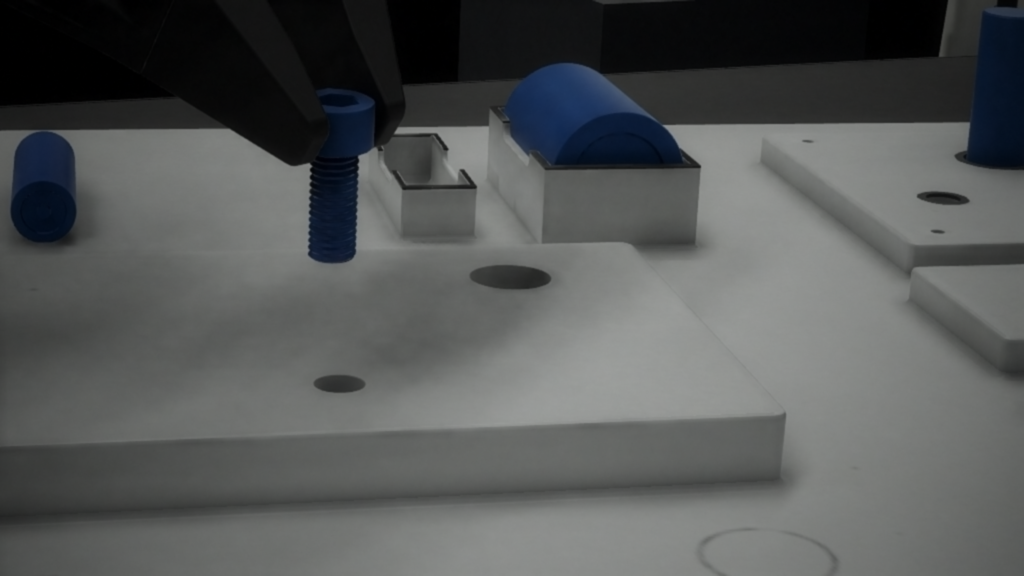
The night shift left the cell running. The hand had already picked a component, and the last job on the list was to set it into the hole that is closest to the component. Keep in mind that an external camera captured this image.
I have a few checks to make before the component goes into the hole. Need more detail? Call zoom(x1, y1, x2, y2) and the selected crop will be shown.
zoom(130, 90, 530, 490)
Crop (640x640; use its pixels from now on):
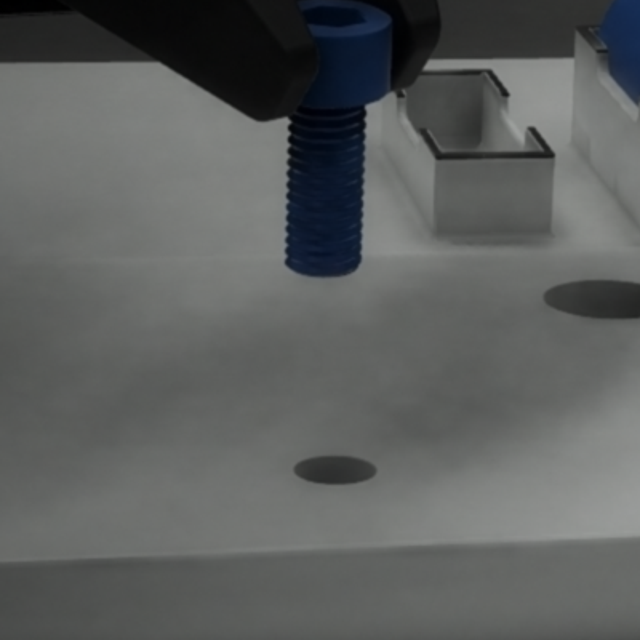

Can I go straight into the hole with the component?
No. Swing the component's tail end 6° to the far side, pivoting on its leading end. Move the component 1.8 mm right and 3.9 mm to the near side. Then push it straight in.
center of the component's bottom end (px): (323,264)
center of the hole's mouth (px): (335,469)
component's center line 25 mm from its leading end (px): (329,47)
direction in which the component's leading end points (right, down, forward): [-0.06, 0.91, 0.40]
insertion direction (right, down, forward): [-0.04, 0.95, 0.30]
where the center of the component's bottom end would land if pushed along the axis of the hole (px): (319,456)
